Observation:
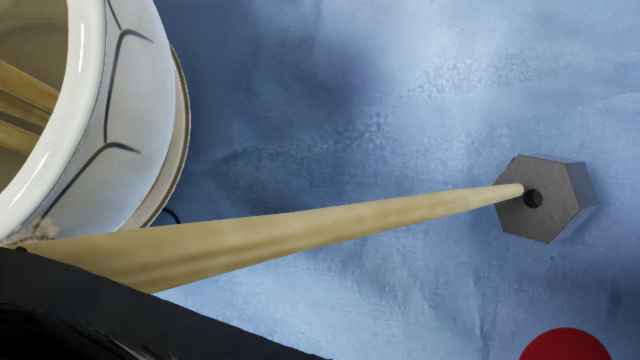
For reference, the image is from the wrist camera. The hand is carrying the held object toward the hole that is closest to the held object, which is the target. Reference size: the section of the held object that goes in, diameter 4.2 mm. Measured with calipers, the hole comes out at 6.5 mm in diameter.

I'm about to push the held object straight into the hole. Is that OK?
Not yet. Move the held object 4 mm toward the bottom of the picture and 3 mm further from the camera. Then slide it straight in.
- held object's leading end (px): (518,189)
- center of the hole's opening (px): (532,198)
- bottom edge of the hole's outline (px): (534,208)
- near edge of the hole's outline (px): (542,197)
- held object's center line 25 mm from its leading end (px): (491,194)
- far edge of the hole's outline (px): (523,200)
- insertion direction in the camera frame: [0.57, -0.04, 0.82]
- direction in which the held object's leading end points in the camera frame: [0.54, -0.05, 0.84]
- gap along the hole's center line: 21 mm
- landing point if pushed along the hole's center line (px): (540,186)
